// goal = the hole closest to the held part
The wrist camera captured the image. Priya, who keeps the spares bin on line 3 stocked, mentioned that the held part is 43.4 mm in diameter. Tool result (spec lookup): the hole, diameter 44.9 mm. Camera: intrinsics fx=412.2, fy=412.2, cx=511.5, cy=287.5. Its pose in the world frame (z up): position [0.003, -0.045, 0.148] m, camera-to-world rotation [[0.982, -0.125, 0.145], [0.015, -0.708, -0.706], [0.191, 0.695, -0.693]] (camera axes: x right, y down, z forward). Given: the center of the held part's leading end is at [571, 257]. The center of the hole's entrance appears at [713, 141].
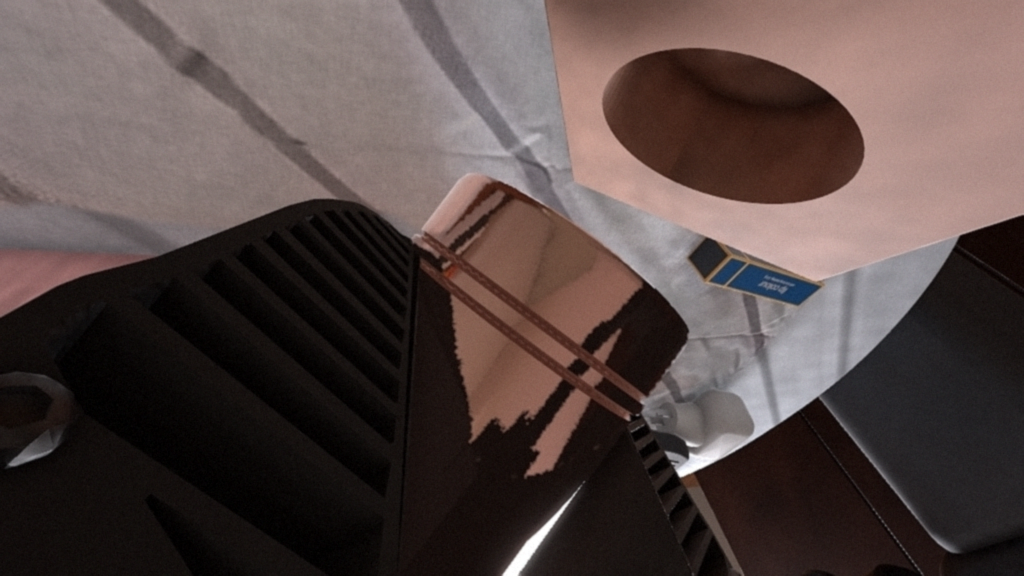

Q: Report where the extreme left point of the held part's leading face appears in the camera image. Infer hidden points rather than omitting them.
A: [470, 186]

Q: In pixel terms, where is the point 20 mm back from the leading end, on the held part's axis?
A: [497, 357]

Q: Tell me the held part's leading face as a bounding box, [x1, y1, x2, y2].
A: [465, 169, 693, 338]

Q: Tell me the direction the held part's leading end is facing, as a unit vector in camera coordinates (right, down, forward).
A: [0.60, -0.80, 0.03]

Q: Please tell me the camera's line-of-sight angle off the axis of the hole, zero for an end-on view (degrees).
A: 60

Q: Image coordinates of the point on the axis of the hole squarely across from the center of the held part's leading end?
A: [633, 298]

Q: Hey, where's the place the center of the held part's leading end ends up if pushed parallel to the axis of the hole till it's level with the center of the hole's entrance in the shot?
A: [663, 80]

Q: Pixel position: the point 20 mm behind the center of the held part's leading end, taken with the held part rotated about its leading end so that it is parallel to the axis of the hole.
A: [514, 368]

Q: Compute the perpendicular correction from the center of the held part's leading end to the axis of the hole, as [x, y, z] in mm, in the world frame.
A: [12.7, -10.9, 1.1]

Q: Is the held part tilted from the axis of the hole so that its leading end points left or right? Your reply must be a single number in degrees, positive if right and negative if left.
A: +9

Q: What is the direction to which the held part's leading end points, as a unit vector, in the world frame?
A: [0.69, 0.56, -0.46]

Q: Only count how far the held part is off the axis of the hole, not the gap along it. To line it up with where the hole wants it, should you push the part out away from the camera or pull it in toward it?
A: Push out

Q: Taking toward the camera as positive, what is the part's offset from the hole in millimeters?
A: 11.3 mm

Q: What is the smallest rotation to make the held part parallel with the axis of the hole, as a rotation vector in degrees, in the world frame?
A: [-2, 7, 6]
